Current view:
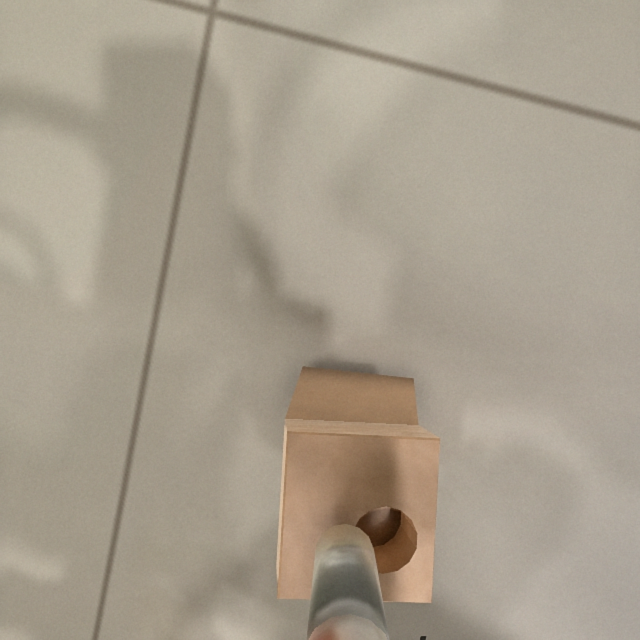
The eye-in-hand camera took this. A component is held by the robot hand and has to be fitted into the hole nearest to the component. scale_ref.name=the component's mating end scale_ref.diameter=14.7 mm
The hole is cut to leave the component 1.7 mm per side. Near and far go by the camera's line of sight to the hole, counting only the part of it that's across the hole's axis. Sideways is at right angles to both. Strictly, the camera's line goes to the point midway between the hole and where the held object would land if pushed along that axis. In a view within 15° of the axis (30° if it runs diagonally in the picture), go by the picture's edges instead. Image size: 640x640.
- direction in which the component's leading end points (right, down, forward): [0.03, 0.02, 1.00]
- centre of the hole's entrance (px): (384, 540)
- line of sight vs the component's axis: 18°
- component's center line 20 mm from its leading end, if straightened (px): (354, 582)
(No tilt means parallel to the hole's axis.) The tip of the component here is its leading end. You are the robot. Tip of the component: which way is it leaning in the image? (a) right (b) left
a
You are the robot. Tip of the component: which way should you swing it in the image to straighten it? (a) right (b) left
b
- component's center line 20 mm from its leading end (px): (345, 582)
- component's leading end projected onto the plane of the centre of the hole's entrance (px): (338, 535)
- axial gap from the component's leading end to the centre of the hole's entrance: 13.7 mm
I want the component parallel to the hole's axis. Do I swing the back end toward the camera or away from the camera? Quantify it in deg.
2° away
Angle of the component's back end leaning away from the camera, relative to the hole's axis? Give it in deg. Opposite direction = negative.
-2
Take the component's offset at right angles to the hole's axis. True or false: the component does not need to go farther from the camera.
False
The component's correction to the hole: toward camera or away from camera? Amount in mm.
Away from camera, 6.5 mm.
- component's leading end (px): (344, 552)
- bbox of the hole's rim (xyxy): [352, 506, 417, 573]
